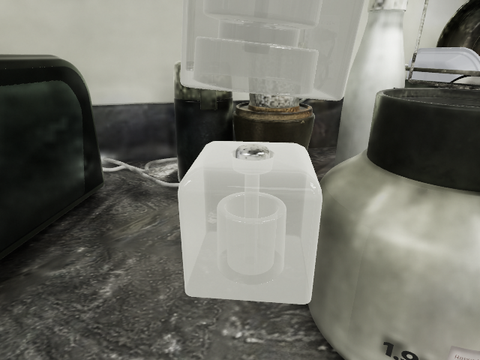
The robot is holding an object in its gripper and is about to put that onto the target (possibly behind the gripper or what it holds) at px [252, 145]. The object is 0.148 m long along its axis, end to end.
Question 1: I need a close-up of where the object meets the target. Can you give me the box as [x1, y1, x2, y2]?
[170, 0, 450, 280]
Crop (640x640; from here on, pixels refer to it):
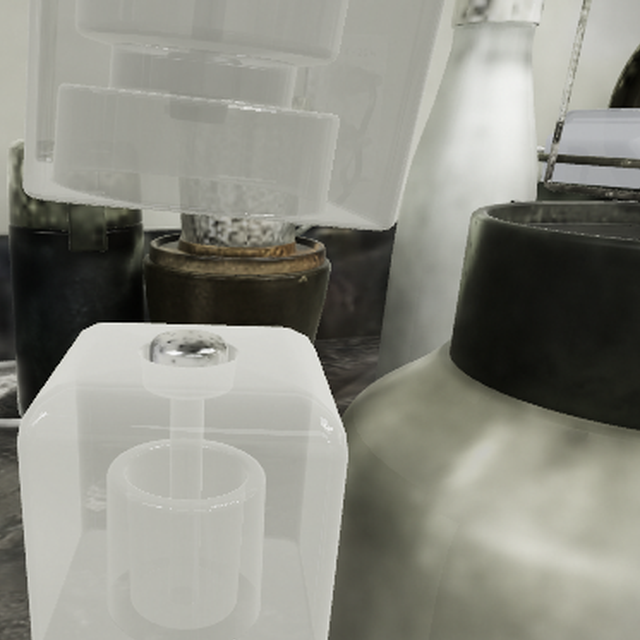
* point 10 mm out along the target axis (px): [190, 272]
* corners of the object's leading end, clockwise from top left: [34, 161], [293, 186], [401, 234], [21, 200]
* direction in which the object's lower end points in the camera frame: [-0.11, 0.91, 0.40]
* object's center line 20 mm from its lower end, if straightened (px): [191, 42]

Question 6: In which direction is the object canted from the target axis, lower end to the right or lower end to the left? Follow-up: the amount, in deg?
left, 6°

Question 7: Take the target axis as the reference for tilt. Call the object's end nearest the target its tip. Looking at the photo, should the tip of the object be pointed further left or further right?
It should be pointed further right.
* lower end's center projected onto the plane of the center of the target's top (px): [185, 335]
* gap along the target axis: 22.2 mm
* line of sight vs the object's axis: 84°

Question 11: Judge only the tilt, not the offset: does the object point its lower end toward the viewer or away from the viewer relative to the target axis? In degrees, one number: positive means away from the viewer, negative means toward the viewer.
1
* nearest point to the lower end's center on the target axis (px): [191, 191]
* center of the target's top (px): [188, 333]
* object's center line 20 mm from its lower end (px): [206, 43]
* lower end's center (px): [188, 191]

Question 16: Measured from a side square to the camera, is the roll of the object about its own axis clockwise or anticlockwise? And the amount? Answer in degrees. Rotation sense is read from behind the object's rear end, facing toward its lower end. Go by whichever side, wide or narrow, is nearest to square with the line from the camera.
anticlockwise, 10°
